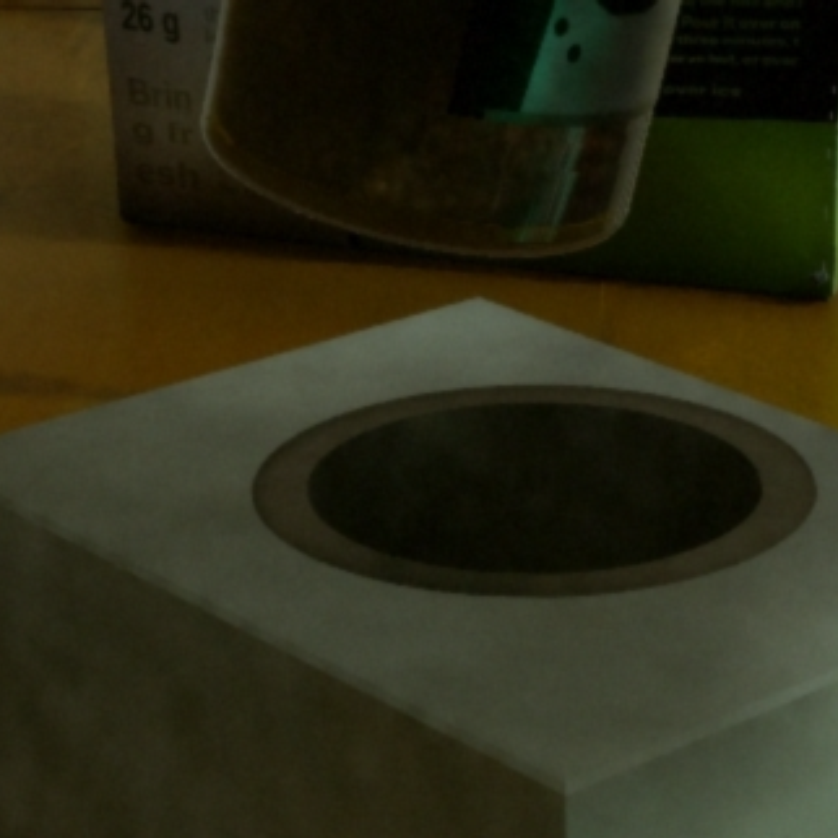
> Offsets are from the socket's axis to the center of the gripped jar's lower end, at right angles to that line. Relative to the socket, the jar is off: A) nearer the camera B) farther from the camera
B
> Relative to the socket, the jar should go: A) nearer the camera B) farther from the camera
A
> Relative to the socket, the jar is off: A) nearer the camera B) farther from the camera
B
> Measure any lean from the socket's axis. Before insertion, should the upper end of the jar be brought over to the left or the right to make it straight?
left
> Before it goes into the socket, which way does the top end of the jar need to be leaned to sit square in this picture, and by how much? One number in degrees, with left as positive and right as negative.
13°
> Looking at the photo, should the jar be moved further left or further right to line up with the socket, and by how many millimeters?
Further right, 12.1 mm
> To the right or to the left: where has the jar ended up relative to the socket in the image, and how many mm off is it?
To the left, 12.1 mm
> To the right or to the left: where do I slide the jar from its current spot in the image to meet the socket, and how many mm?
To the right, 12.1 mm
